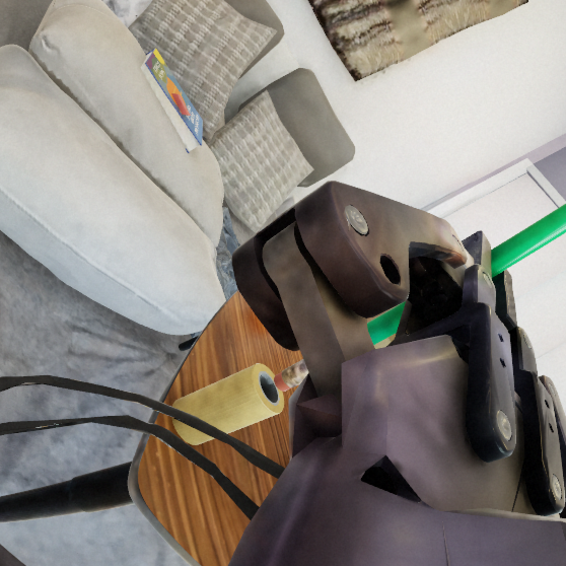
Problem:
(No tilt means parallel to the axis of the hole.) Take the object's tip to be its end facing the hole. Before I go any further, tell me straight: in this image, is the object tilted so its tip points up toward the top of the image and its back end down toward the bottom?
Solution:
No
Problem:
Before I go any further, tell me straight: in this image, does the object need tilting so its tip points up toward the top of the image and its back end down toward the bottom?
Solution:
Yes
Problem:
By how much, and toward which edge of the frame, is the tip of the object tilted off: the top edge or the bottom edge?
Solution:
4° toward the bottom edge
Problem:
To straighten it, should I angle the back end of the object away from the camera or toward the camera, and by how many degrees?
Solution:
Away from the camera, 13 degrees
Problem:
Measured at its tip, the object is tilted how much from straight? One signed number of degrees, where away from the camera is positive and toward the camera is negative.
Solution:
+13°
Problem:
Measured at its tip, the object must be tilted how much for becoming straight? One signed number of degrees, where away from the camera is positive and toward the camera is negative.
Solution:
-13°
